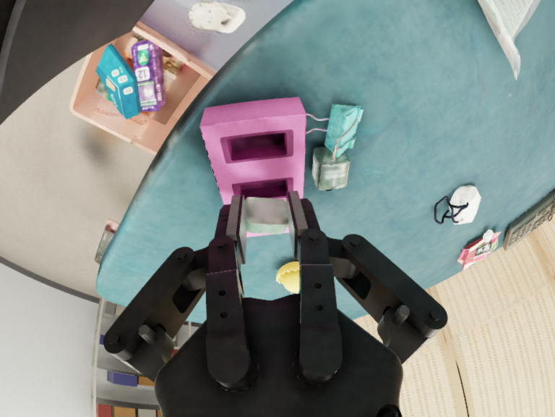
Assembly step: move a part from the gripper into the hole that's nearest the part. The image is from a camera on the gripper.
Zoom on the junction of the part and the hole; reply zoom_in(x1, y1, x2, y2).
zoom_in(210, 160, 310, 260)
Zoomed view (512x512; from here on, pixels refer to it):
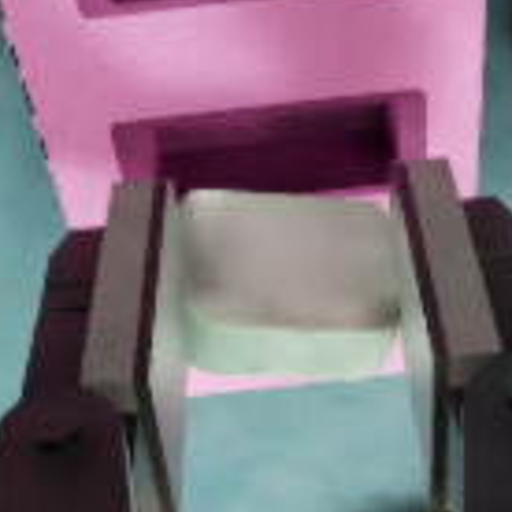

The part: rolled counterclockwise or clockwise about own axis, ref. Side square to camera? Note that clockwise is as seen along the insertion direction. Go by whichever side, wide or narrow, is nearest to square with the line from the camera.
clockwise
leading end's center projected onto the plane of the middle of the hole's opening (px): (274, 172)
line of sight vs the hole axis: 47 degrees

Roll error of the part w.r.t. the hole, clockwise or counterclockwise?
clockwise

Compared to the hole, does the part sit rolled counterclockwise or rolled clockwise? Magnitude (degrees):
14 degrees clockwise

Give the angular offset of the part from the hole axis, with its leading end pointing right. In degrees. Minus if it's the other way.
1

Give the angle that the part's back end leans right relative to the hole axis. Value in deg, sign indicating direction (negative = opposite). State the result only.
-1

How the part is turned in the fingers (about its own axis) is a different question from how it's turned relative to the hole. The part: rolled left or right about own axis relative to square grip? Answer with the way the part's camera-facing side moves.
right
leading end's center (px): (279, 220)
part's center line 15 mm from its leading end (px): (286, 312)
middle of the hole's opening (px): (273, 157)

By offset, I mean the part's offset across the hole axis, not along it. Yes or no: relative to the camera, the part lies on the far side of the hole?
Yes
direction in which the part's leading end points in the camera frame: [-0.10, -0.75, 0.66]
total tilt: 3 degrees
